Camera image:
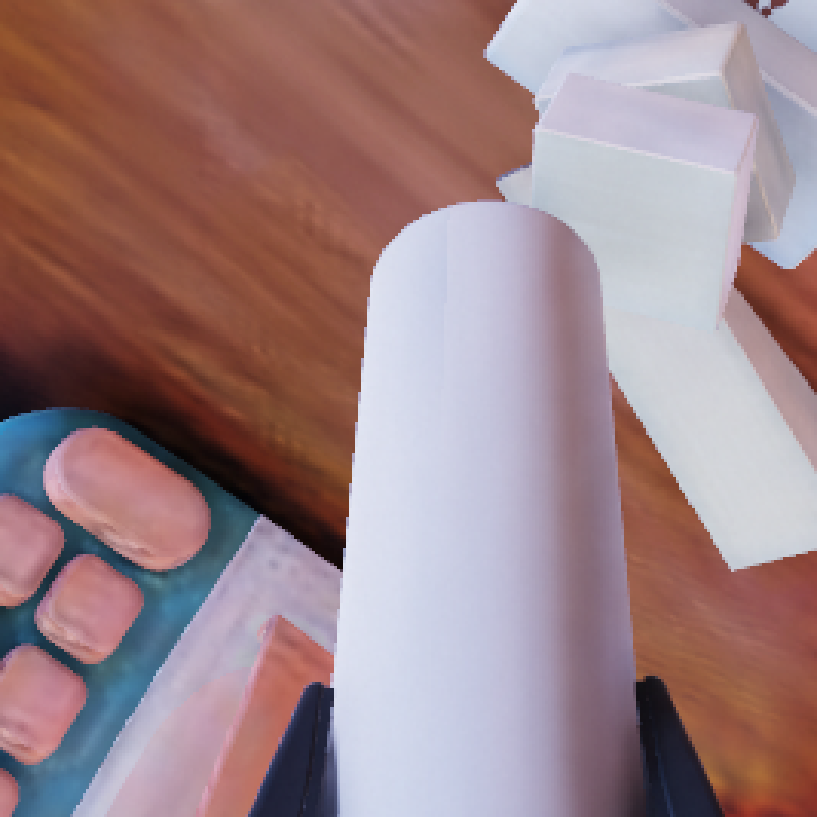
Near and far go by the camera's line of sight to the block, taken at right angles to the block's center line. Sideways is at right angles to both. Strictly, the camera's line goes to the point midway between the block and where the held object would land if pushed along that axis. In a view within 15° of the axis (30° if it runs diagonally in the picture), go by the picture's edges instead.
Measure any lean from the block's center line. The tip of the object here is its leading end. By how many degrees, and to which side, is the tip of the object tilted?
20° to the left
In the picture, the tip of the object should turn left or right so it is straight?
right
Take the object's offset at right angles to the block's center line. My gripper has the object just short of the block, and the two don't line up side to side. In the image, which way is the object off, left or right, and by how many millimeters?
Left, 14 mm
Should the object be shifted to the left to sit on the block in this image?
No
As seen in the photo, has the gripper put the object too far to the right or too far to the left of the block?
It has put it too far to the left.
